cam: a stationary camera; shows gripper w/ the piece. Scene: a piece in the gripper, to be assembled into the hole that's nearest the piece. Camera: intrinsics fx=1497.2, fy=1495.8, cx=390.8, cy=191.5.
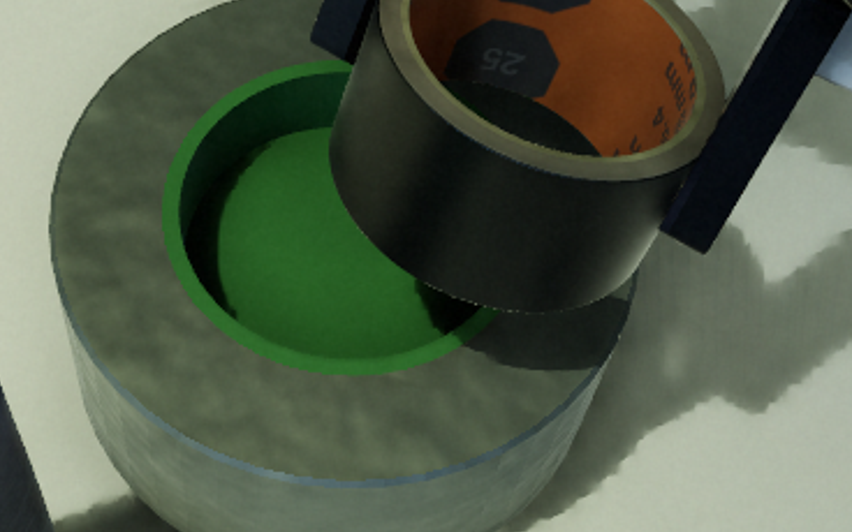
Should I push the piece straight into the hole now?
Not yet. Swing the piece's back end 9.4° left and 11.8° toward the camera, pivoting on its bottom. Shift the piece 19.4 mm left and 5.0 mm away from the camera. Then slide it straight in.
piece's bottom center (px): (491, 179)
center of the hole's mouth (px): (349, 207)
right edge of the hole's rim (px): (516, 235)
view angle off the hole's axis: 32.3°
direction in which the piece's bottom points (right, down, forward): [-0.27, 0.66, 0.70]
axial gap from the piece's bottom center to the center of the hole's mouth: 21.0 mm
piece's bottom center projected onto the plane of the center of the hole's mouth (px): (472, 256)
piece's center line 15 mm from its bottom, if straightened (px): (506, 115)
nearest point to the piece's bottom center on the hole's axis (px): (357, 126)
